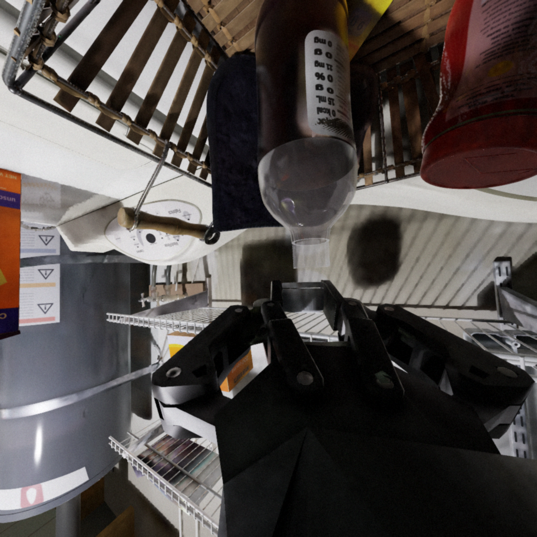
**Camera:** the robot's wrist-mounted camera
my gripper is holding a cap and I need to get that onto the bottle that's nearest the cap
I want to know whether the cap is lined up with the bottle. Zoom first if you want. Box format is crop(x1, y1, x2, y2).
crop(250, 240, 350, 340)
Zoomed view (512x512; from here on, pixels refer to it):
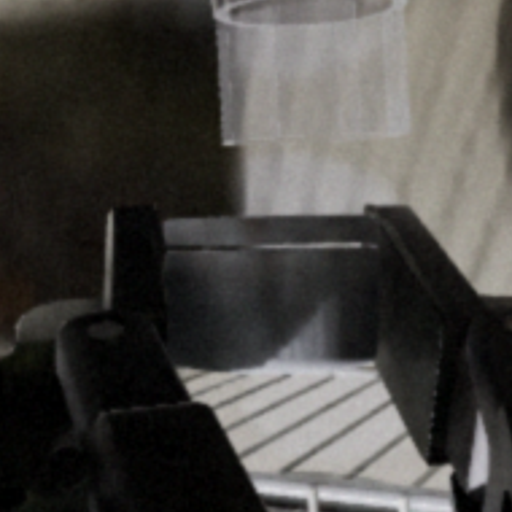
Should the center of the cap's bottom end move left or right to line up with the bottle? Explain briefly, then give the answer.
Leading end at (269, 217), bottle at (313, 139)
Gap along the axis ≈ 10.7 mm
Pushed straight on, it lands at (266, 144)
Its miss has a component of 47.4 px left
Scale that way ≈ 7.16 px/mm
Offset = 47.4 / 7.16 = 6.6 mm
Final answer: Right
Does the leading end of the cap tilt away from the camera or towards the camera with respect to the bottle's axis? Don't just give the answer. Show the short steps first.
If it were straight, the cap would be seen about 91° from end-on
It's seen about 89° from end-on
Its back end leans 91 - 89 = 2° towards the camera, so its leading end points away from the camera
Final answer: Away
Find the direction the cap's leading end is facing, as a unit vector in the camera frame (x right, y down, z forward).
[-0.02, -1.00, 0.09]
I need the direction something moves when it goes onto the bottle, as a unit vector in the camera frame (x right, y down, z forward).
[-0.04, -1.00, 0.05]
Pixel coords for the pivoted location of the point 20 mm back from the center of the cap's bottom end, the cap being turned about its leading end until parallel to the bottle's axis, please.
(276, 357)
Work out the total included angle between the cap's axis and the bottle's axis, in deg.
2°
